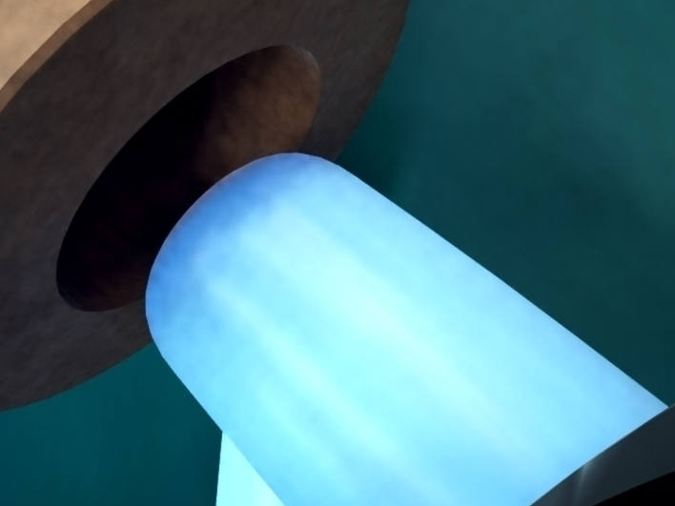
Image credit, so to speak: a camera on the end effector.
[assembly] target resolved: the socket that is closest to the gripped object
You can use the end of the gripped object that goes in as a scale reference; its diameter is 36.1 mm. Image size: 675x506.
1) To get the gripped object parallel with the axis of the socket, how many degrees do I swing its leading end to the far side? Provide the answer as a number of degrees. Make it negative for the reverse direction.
1
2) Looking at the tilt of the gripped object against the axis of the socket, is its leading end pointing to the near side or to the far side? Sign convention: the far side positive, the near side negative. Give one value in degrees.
-1
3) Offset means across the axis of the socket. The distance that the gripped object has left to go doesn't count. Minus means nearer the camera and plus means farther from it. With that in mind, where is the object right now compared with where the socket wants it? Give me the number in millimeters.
+3 mm
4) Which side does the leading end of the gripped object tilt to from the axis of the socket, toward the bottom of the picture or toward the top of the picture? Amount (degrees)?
Down, 1°
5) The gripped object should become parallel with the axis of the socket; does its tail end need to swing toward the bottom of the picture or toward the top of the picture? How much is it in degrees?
Down, 1°
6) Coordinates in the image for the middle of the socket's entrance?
[201, 186]
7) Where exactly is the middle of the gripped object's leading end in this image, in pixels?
[205, 216]
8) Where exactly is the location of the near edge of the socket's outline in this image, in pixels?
[142, 126]
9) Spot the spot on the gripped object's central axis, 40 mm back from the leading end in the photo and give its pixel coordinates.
[452, 444]
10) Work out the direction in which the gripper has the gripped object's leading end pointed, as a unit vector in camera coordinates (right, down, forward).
[-0.73, -0.65, 0.19]
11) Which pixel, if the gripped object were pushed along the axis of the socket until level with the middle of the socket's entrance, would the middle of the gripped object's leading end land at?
[195, 206]
